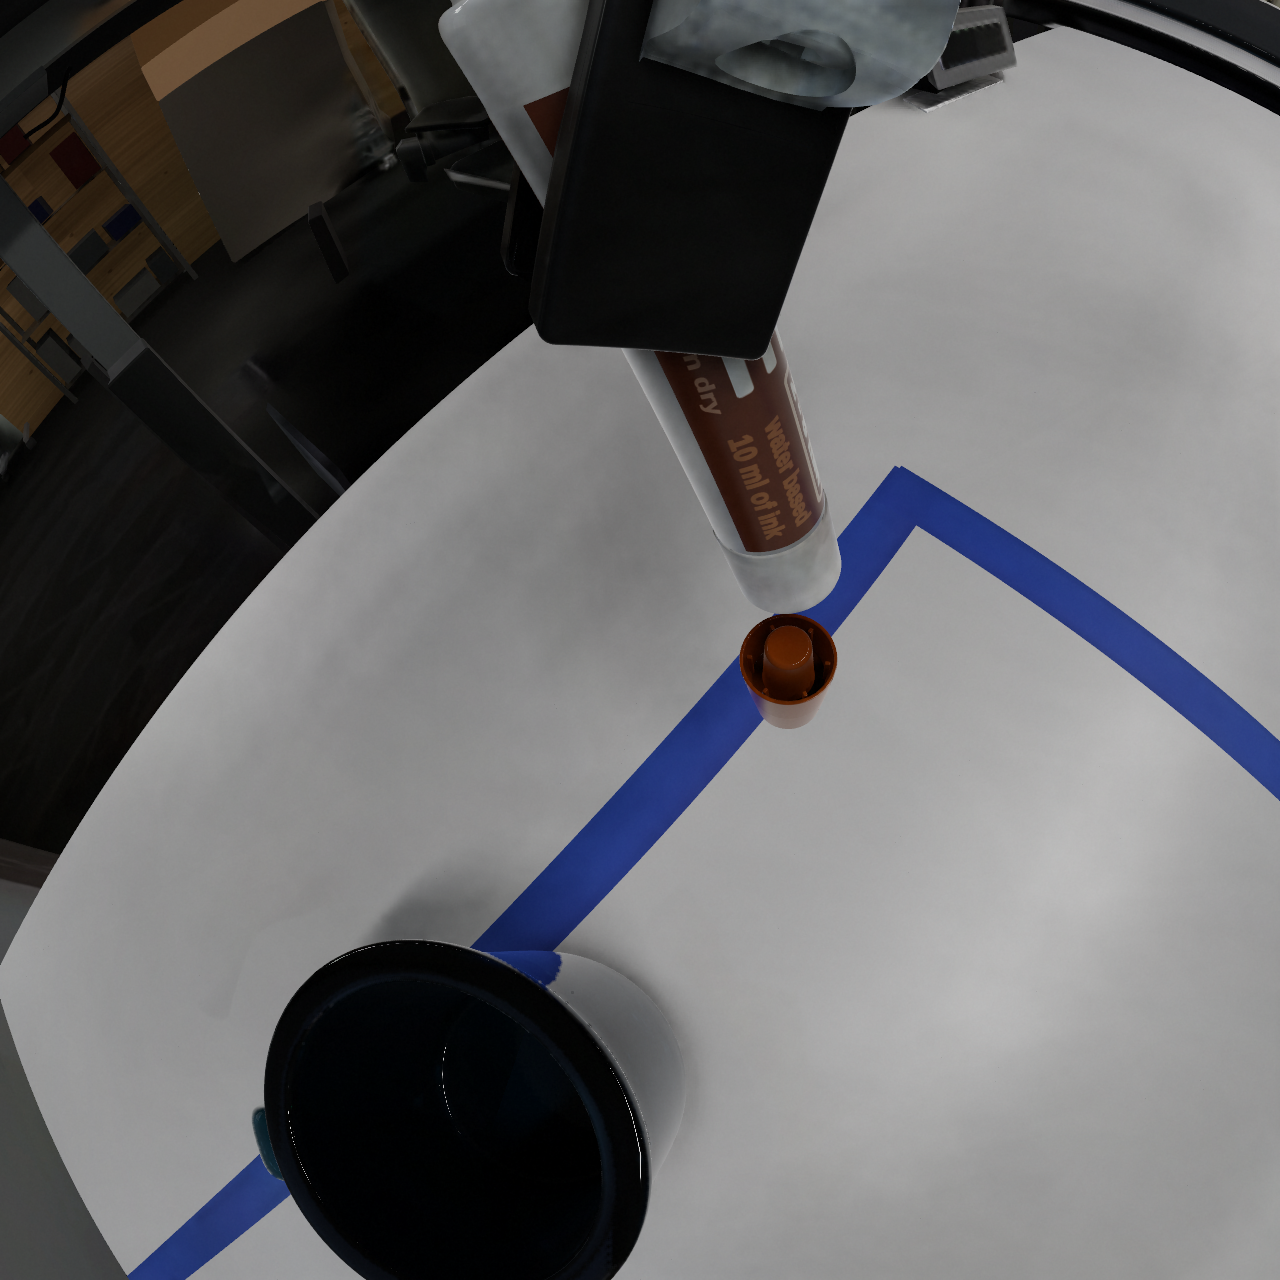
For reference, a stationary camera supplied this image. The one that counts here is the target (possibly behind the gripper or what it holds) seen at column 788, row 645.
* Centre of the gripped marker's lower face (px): (789,569)
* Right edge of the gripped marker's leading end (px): (841,562)
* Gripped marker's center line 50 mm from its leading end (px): (694,323)
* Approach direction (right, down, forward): [0.21, 0.41, 0.89]
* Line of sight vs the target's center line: 24 deg
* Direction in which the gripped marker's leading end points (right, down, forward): [0.38, 0.47, 0.80]
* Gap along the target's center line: 13.2 mm
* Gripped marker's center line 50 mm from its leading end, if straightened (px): (777,330)
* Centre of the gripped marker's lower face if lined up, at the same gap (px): (787,612)
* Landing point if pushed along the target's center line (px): (789,605)
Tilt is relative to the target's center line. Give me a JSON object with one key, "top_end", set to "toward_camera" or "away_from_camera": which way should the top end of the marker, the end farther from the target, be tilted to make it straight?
{"top_end": "toward_camera"}
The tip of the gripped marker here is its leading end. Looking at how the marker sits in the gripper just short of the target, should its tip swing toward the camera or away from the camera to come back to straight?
Its tip should swing 4° away from the camera.
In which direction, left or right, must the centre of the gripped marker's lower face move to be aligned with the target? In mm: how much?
Left, 0.4 mm
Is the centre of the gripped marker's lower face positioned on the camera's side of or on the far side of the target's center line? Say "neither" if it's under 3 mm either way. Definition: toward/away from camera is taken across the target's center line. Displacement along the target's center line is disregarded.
Far side
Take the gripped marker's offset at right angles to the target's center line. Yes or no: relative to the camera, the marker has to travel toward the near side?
Yes
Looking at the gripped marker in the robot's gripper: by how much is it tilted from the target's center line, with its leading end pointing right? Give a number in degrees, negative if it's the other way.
11
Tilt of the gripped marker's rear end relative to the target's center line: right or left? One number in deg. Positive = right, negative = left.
-11
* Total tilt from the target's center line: 11 deg
